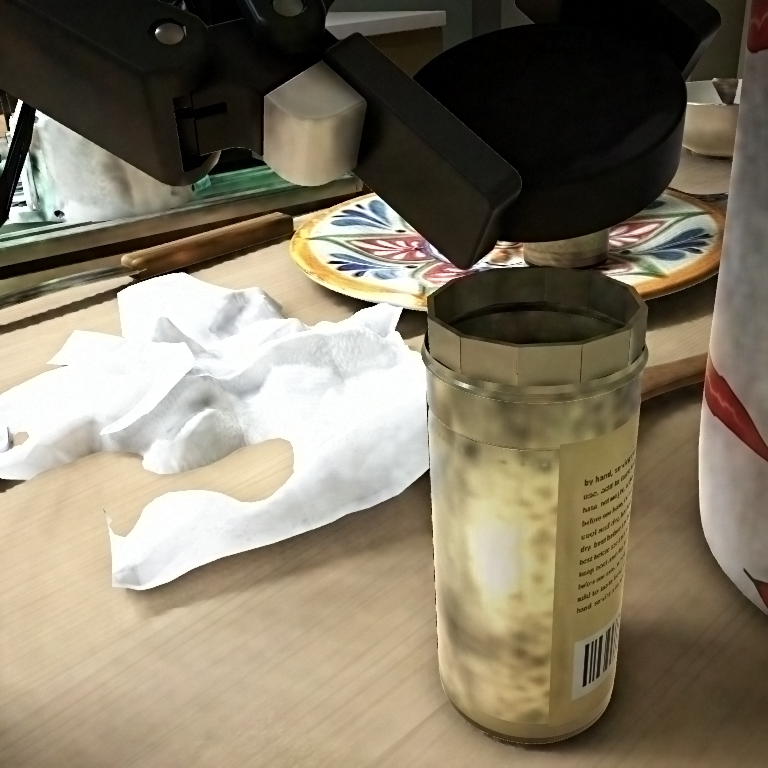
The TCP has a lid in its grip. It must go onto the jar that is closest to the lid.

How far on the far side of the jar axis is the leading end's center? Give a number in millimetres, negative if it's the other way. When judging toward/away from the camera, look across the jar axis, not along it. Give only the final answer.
-0.2
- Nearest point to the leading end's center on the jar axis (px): [536, 151]
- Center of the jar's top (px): [533, 301]
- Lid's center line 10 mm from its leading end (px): [536, 103]
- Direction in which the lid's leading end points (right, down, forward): [0.16, 0.62, 0.77]
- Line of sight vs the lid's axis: 54.1°
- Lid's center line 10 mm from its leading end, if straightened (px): [538, 94]
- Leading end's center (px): [537, 151]
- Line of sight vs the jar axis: 68.2°
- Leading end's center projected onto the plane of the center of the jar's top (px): [534, 302]
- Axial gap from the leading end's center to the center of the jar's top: 29.9 mm
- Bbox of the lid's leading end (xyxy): [403, 75, 680, 243]
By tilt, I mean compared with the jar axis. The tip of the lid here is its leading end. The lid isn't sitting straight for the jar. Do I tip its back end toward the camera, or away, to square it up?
Away
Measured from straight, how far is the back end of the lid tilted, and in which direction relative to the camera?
24.2°, toward the camera
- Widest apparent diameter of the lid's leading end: 277 px
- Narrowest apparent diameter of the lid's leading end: 166 px
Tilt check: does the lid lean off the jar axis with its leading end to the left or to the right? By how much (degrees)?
1.8° right
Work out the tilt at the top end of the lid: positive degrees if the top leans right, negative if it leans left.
-1.8°
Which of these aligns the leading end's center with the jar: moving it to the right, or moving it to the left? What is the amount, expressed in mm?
0.2 mm left
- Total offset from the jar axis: 0.2 mm
